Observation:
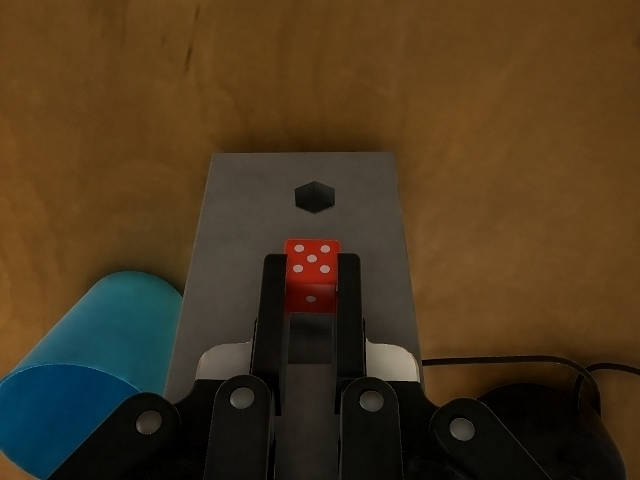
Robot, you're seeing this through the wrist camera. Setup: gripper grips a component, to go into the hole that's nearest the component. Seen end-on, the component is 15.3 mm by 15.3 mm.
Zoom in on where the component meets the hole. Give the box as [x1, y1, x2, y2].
[210, 240, 410, 440]
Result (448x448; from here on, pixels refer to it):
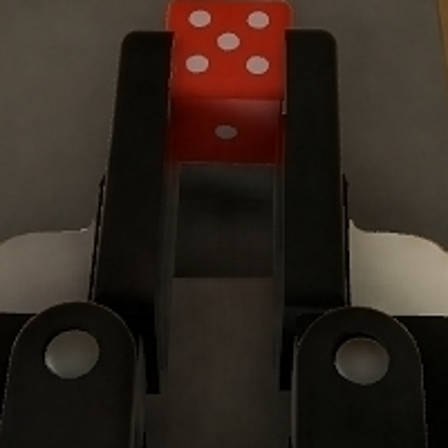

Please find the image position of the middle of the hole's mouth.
[229, 218]

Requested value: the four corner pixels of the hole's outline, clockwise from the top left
[167, 164], [293, 163], [296, 277], [161, 277]

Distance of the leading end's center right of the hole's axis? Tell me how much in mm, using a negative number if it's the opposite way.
0.4

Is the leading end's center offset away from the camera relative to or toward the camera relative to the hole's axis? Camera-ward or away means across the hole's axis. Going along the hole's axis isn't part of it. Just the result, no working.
Away

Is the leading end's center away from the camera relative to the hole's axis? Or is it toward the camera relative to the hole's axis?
Away

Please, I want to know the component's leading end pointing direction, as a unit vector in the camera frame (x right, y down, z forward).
[-0.01, 0.67, 0.74]

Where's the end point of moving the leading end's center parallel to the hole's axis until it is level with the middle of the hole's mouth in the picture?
[231, 198]

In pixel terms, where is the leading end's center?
[228, 118]

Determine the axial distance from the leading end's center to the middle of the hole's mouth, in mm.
18.8

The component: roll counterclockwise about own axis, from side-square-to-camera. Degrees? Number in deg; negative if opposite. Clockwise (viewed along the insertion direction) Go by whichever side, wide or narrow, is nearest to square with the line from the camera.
-2
